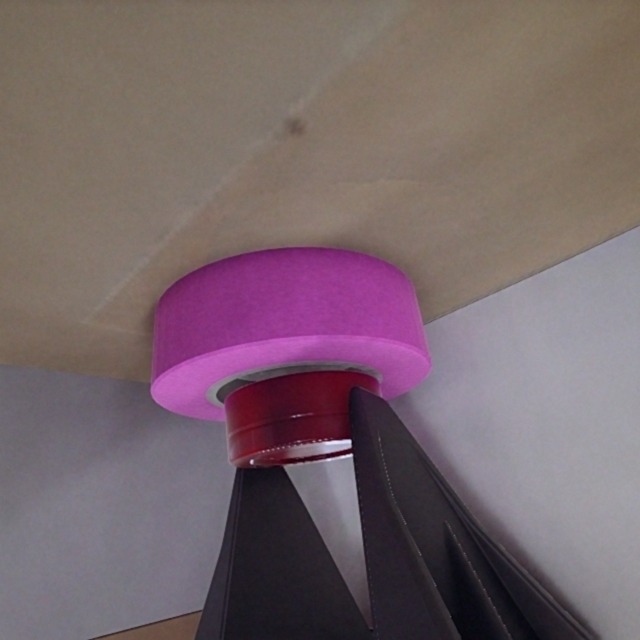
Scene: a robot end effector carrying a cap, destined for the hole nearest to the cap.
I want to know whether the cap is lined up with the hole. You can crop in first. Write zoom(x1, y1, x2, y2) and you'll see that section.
zoom(160, 210, 500, 550)
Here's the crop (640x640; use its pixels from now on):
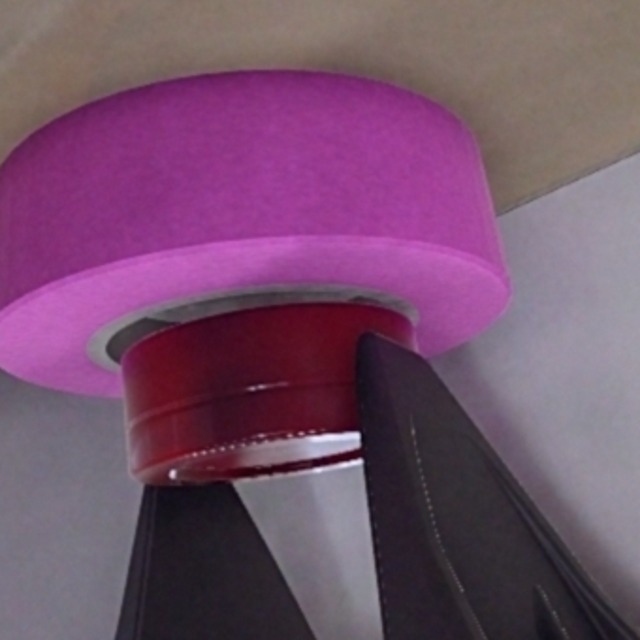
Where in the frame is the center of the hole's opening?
(256, 341)
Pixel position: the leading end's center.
(269, 348)
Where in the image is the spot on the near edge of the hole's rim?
(250, 293)
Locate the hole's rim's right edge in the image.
(400, 325)
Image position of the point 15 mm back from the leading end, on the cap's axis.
(281, 448)
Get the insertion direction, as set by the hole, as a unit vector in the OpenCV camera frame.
[-0.11, -0.90, 0.42]
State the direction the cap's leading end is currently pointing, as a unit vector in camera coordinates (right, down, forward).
[-0.13, -0.90, 0.41]
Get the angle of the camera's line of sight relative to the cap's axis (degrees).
76°
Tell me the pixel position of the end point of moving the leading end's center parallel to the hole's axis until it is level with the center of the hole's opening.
(268, 335)
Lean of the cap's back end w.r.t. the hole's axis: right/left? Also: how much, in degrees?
right, 1°
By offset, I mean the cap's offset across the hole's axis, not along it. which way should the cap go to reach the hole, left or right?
left
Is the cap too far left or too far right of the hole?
right
